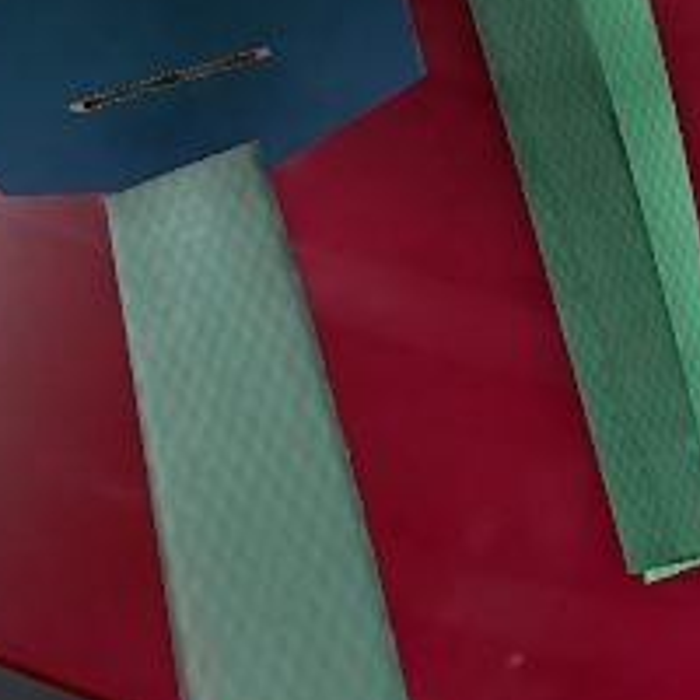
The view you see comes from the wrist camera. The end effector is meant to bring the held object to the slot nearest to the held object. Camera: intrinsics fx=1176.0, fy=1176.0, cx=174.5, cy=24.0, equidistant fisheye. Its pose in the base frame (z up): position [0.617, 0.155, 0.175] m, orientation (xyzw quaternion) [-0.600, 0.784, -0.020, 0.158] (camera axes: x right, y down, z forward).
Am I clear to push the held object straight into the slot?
Not yet. Tilt the held object's rear end 14.6° to the far side, pivoting on its leading end. Move the held object 6.7 mm to the near side. Then push it straight in.
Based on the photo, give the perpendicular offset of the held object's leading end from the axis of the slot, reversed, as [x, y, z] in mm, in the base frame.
[2.1, -1.5, 6.2]
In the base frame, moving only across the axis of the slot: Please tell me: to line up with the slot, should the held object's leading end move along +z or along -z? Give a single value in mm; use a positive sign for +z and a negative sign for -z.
6.2
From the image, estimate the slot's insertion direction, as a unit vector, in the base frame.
[0.95, 0.00, -0.32]
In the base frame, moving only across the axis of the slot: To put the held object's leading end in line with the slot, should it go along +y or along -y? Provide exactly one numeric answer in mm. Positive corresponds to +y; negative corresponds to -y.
-1.5
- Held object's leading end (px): [181, 166]
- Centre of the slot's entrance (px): [168, 80]
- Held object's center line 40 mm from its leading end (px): [245, 551]
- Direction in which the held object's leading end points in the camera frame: [-0.12, -0.65, 0.75]
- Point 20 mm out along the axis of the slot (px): [201, 276]
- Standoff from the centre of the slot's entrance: 5.8 mm
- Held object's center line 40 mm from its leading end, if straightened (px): [253, 581]
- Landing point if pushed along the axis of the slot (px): [172, 115]
